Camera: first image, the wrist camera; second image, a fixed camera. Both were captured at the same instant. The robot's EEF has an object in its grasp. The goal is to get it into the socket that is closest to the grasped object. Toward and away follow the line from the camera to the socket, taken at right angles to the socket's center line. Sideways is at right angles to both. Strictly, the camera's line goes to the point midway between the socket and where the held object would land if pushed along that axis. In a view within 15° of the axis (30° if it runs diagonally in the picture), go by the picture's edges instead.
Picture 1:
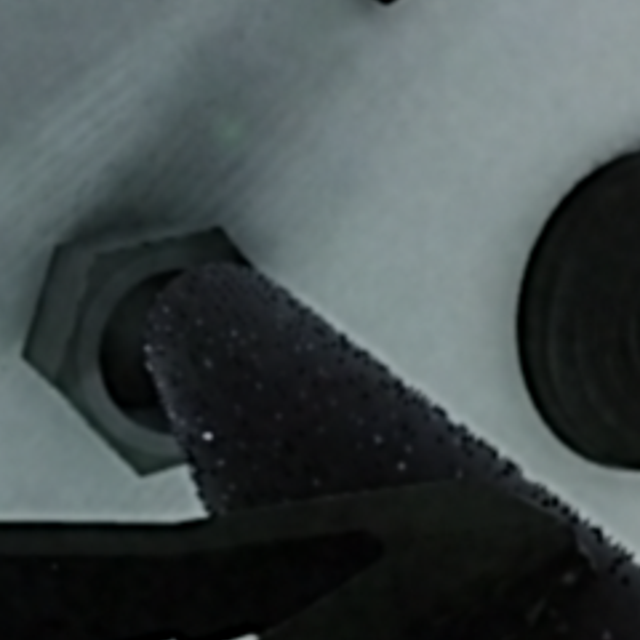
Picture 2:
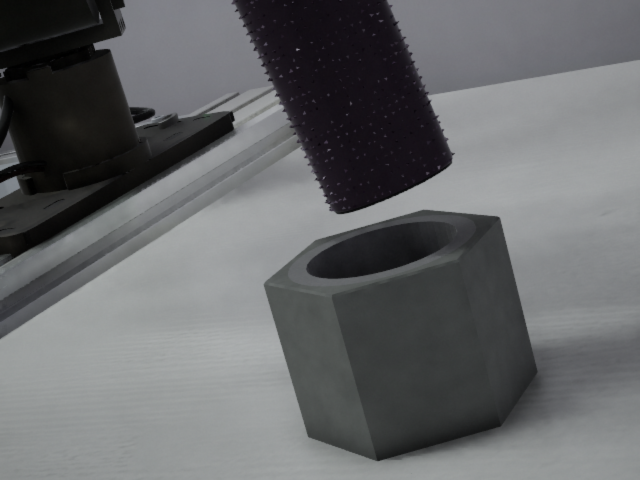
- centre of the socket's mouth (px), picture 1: (180, 352)
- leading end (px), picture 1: (218, 334)
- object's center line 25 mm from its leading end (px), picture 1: (240, 363)
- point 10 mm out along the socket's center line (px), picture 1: (193, 359)
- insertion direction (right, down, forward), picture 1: [-0.32, -0.13, 0.94]
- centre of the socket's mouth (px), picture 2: (381, 249)
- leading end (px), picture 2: (394, 187)
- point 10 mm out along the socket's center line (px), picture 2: (371, 214)
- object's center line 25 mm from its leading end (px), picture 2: (355, 101)
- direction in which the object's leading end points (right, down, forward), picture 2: [0.41, 0.90, 0.14]
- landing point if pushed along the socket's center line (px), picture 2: (408, 243)
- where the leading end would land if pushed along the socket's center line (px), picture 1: (196, 326)

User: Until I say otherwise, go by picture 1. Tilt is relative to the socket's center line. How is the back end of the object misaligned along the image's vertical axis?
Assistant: Tilted down

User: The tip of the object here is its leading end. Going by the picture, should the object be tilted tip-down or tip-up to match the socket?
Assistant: tip-down

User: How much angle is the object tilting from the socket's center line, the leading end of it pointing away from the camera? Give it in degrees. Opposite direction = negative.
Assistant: 6

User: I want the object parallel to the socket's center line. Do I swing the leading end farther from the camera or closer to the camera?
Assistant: closer

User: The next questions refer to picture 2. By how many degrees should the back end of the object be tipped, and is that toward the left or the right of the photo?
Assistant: 9°, toward the right.

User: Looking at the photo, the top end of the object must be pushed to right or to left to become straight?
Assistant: right
